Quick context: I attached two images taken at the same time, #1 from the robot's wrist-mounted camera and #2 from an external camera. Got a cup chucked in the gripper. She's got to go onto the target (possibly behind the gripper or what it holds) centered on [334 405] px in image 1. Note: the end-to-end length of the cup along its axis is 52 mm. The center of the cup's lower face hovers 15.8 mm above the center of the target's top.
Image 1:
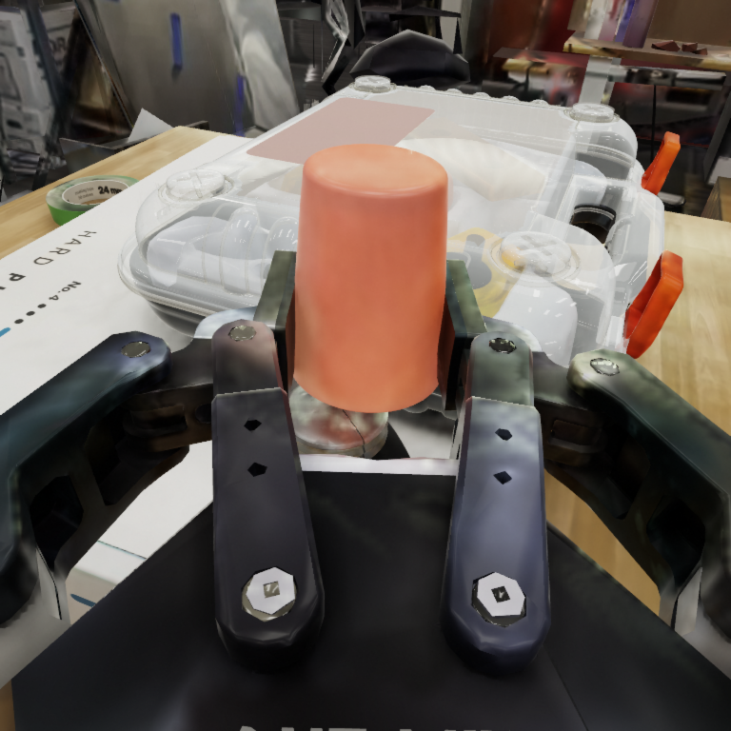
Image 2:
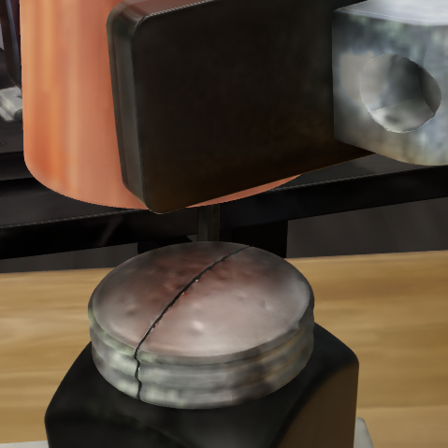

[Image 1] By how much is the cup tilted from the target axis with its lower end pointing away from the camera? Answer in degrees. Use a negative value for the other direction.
-1

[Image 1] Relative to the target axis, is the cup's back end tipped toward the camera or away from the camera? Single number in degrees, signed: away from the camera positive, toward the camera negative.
1

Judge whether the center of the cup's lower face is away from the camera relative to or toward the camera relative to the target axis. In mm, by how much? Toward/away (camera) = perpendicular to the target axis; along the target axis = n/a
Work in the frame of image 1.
0 mm

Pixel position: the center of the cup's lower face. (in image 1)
[365, 362]

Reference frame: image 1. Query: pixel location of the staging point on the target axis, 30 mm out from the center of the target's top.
[333, 317]

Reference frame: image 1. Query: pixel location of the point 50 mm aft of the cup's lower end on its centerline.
[375, 174]

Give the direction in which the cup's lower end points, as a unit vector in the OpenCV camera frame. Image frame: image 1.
[-0.04, 0.78, 0.62]

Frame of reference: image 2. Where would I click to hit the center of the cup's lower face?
[177, 143]

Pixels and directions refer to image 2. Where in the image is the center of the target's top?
[207, 276]

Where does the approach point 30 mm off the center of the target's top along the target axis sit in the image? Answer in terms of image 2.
[206, 52]

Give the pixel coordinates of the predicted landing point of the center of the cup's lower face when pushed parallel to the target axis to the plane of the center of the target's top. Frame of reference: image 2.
[179, 250]

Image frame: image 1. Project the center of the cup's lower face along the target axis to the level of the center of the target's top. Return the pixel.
[364, 405]

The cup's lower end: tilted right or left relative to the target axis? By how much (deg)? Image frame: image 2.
Right, 1°

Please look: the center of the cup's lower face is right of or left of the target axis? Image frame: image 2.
Left

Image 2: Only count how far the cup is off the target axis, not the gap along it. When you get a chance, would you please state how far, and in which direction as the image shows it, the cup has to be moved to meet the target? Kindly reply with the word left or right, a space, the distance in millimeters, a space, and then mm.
right 4 mm
